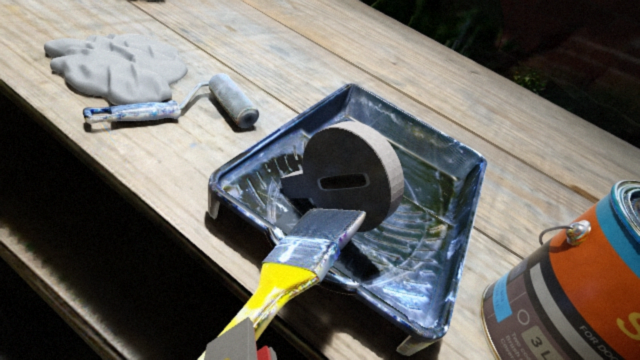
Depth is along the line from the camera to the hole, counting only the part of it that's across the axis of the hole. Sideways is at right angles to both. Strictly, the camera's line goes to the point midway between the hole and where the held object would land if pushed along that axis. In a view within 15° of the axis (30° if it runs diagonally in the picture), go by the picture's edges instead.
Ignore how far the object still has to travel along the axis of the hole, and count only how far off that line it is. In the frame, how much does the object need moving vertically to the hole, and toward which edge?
18.7 mm, toward the top edge
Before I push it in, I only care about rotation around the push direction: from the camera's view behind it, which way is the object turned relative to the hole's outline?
Clockwise
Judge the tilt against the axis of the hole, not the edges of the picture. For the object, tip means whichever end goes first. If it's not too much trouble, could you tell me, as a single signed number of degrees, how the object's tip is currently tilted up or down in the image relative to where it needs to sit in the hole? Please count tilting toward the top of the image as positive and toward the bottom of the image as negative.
+13°
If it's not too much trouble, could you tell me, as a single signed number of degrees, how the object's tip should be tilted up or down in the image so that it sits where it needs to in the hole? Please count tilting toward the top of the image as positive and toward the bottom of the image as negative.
-13°
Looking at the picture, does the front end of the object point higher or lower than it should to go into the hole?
higher
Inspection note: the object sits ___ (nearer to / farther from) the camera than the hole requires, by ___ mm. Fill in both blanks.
Nearer to, 7.0 mm
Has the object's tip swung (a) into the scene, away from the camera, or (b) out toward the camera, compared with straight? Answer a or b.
a
